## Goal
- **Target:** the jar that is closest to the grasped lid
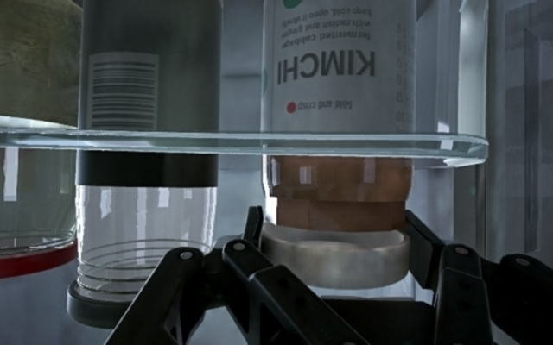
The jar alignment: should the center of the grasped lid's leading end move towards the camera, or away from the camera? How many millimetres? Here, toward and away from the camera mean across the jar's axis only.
Hard to tell from this view: somewhere between 6.0 mm towards and 11.0 mm away. A closer look or another angle would help.
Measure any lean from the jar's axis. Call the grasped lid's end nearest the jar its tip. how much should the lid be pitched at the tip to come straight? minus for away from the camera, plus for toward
-3°
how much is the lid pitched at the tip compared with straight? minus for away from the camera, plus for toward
+3°
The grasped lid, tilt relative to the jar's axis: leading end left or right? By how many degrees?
Right, 1°
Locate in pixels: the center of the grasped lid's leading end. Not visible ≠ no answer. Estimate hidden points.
(330, 229)
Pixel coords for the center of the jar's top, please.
(332, 221)
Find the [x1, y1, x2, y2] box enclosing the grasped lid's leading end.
[257, 216, 410, 250]
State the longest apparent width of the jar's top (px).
137 px
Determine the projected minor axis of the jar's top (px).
17 px
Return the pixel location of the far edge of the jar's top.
(332, 214)
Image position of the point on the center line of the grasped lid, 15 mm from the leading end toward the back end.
(329, 258)
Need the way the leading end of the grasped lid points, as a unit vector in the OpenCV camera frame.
[0.03, -1.00, -0.03]
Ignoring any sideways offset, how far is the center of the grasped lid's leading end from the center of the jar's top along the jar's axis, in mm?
4.2 mm
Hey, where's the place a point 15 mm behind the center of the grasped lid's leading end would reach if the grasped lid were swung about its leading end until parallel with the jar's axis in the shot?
(329, 259)
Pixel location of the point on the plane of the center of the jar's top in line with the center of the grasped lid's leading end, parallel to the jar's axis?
(330, 221)
